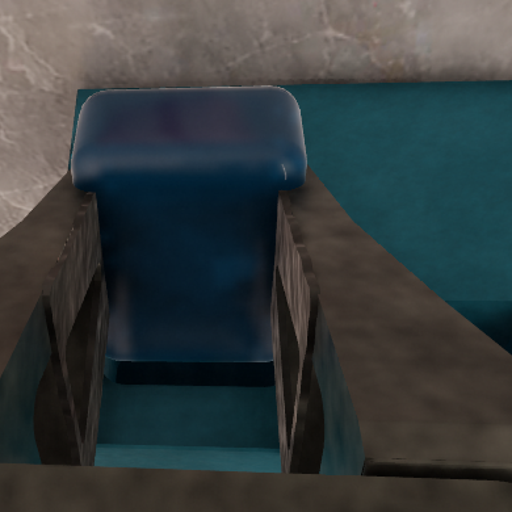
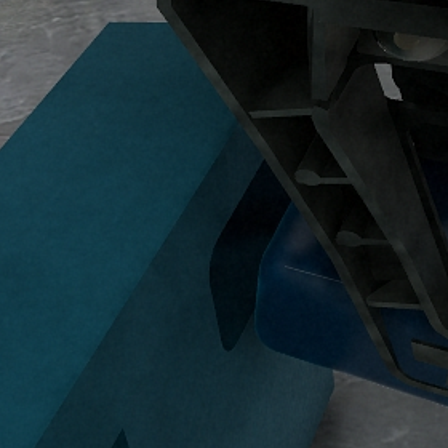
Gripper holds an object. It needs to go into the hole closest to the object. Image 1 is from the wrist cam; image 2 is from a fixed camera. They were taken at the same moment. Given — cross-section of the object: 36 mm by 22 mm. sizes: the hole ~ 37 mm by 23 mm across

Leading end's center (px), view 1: [191, 327]
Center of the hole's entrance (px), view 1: [194, 333]
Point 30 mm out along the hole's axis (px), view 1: [192, 245]
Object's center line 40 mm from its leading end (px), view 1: [188, 164]
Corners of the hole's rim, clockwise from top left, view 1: [105, 284], [286, 285], [292, 387], [97, 384]
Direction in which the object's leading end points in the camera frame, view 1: [0.08, 0.72, 0.69]
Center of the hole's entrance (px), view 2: [256, 240]
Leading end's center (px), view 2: [285, 235]
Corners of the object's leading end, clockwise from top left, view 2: [322, 131], [310, 215], [246, 342], [254, 259]
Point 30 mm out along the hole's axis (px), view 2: [446, 265]
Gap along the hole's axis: 5.0 mm
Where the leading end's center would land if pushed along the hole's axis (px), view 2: [256, 231]
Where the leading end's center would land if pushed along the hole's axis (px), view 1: [192, 340]

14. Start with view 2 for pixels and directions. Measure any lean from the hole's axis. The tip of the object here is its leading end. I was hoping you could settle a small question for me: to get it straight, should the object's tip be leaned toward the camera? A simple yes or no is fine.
No

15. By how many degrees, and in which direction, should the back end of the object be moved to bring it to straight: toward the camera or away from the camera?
7.5°, toward the camera

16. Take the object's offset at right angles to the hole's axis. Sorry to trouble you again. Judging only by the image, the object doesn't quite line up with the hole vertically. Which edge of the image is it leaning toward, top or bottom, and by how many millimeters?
Top, 1.5 mm

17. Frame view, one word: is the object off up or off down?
up

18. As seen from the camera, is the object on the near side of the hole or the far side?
near

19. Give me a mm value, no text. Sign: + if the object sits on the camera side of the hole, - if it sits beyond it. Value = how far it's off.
0.8

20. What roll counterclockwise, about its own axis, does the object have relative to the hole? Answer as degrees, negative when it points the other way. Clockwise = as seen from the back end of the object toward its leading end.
0.3

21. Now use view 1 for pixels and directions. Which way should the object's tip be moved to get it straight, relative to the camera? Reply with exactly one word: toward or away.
away

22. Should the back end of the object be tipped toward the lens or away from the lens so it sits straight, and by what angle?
Toward the lens, 11.0°
